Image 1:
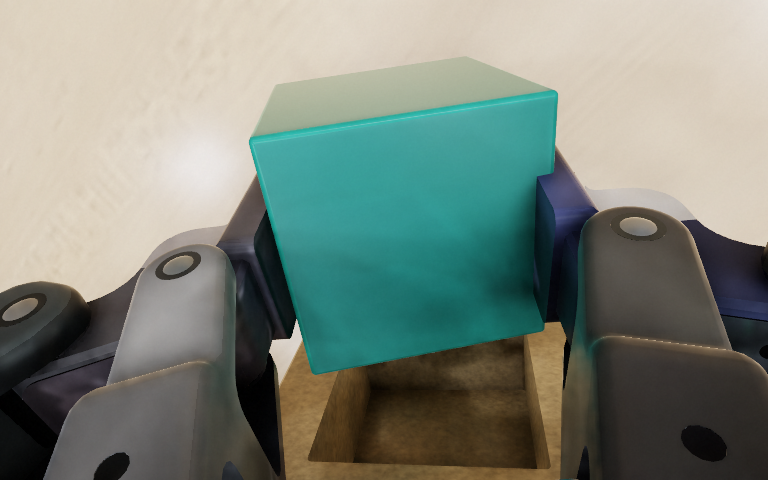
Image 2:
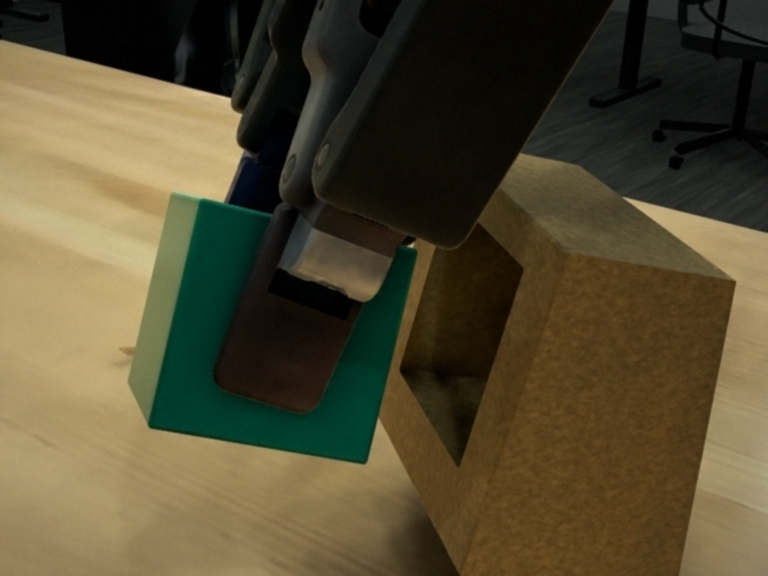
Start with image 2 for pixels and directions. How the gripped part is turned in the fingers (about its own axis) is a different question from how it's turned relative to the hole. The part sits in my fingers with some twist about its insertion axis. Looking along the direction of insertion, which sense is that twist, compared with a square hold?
Counterclockwise
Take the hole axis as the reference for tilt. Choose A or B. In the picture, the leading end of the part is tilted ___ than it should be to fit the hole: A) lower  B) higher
A
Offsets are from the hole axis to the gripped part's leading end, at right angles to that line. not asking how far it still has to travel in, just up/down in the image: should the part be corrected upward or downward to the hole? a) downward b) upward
b
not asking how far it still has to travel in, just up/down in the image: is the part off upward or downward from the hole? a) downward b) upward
a
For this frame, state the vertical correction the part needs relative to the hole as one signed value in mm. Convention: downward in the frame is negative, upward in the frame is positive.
+6 mm
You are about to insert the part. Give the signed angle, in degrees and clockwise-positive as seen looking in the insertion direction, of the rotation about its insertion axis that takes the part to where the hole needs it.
+16°
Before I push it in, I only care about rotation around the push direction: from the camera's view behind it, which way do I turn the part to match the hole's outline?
Clockwise
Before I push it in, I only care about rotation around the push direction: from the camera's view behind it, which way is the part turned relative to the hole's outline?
Counterclockwise
